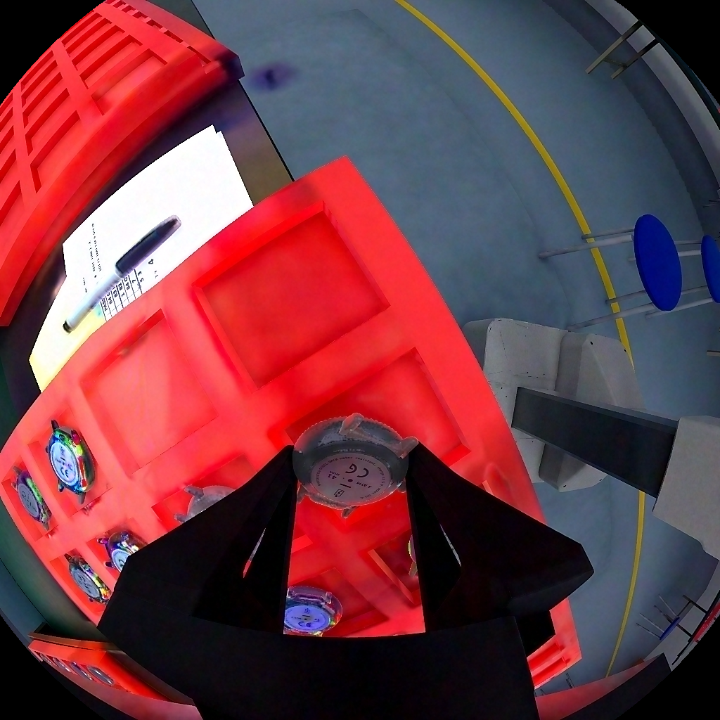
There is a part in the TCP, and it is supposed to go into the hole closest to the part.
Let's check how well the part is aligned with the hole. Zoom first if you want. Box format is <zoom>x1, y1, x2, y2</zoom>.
<zoom>190, 280, 560, 650</zoom>
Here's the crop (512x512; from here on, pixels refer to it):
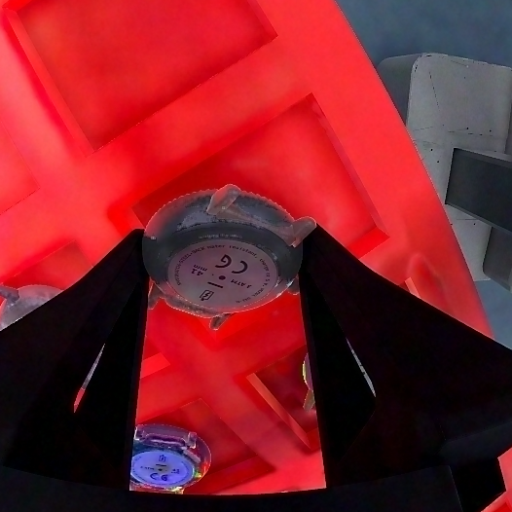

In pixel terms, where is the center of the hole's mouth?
(262, 228)

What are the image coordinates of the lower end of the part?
(222, 246)

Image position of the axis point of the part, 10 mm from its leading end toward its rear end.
(222, 273)

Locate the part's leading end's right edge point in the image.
(300, 232)

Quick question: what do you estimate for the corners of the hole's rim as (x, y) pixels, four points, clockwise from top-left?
(117, 211), (311, 91), (391, 235), (216, 342)

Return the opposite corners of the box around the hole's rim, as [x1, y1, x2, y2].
[117, 91, 391, 342]

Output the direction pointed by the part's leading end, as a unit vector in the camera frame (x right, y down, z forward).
[-0.02, -0.46, 0.89]

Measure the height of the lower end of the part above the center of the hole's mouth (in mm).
14.0 mm

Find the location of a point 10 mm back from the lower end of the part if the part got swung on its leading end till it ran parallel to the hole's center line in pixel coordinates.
(224, 260)

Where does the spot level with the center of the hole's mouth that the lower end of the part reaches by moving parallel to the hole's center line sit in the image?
(220, 229)

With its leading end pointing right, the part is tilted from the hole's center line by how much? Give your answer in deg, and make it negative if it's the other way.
+9.2

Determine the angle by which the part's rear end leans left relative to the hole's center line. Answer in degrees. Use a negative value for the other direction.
+9.2

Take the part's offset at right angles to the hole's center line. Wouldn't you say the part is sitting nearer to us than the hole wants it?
Yes

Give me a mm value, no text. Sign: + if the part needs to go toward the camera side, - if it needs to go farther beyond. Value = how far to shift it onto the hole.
-3.5

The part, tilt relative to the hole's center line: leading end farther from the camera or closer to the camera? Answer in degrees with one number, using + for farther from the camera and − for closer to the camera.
-22.6

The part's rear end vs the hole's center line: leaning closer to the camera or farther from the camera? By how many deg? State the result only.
Farther, 22.6 degrees
